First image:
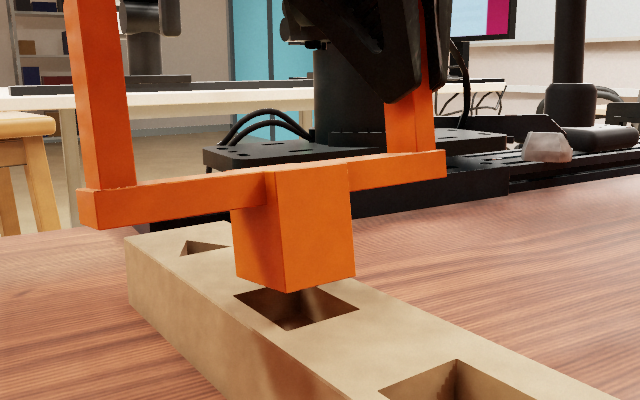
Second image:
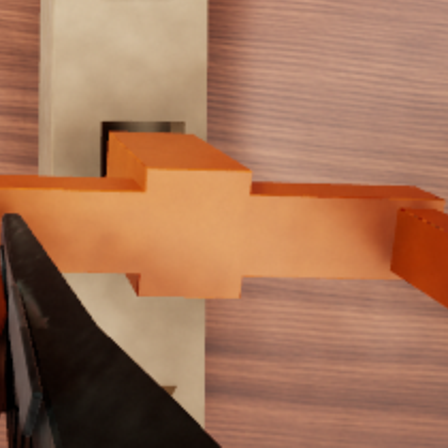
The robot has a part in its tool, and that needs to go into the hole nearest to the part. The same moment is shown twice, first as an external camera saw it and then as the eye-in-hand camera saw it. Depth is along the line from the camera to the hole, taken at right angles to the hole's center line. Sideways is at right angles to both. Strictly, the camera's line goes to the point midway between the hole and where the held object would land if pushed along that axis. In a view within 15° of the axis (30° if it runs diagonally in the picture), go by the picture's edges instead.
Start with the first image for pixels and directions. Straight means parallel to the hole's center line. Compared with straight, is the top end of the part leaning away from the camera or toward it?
Away
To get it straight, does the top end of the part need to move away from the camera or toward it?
Toward
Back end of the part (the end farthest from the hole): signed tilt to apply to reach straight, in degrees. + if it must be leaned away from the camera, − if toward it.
-7°
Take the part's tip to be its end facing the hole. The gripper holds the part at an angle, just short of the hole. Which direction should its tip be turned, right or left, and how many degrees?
Left, 4 degrees
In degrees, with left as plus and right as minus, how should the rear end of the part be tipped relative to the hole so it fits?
-4°
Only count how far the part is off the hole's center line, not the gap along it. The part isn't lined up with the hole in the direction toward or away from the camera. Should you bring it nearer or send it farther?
Nearer
